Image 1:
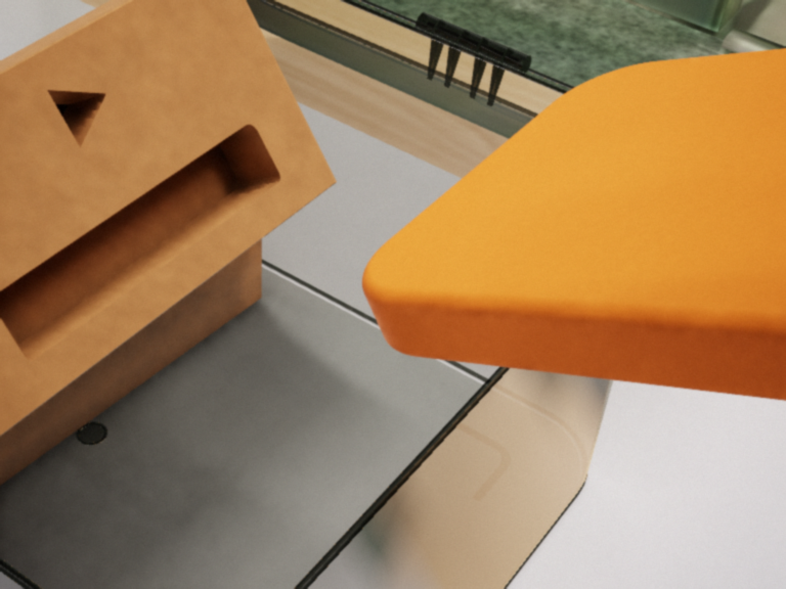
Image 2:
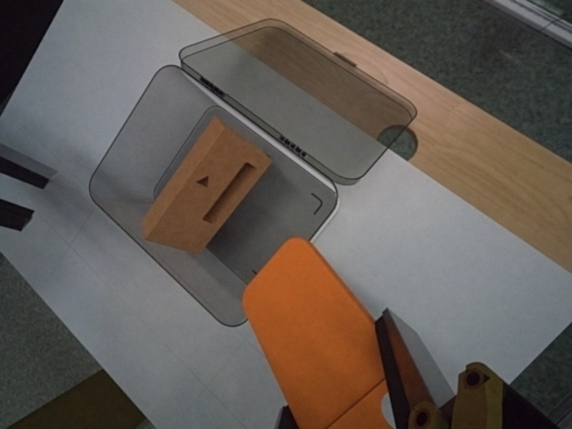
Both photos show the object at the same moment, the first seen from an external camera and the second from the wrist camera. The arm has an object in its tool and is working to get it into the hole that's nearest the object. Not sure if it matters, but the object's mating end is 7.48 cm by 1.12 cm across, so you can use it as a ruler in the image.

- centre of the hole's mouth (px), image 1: [148, 234]
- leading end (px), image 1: [481, 195]
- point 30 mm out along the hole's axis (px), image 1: [221, 225]
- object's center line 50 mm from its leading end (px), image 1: [748, 193]
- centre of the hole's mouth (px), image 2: [229, 194]
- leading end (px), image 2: [269, 265]
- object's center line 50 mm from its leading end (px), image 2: [302, 318]
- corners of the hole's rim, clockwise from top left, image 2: [246, 161], [257, 168], [214, 224], [201, 219]
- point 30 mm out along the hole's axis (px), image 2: [238, 210]
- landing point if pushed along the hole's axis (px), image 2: [229, 194]
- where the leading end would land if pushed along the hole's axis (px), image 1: [149, 234]
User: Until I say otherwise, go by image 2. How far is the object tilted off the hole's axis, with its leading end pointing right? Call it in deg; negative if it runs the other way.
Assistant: -2.0
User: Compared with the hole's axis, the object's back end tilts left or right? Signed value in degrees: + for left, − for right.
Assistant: -2.0
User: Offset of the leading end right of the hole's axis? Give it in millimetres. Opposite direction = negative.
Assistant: 0.4
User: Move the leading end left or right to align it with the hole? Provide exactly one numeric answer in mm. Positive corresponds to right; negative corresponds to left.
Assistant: -0.4
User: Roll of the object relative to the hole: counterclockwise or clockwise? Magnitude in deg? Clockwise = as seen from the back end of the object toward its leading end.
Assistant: counterclockwise, 0.6 degrees
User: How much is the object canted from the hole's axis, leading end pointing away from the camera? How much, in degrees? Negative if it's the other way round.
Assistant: -4.3
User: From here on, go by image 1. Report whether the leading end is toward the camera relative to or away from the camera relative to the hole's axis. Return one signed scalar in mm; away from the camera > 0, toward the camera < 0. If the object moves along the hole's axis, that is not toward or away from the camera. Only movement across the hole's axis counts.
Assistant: 0.4
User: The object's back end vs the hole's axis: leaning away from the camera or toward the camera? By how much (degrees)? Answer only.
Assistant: away, 1.7 degrees
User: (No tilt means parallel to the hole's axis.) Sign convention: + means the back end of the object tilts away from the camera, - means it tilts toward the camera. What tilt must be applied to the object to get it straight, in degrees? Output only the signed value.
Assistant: -1.7
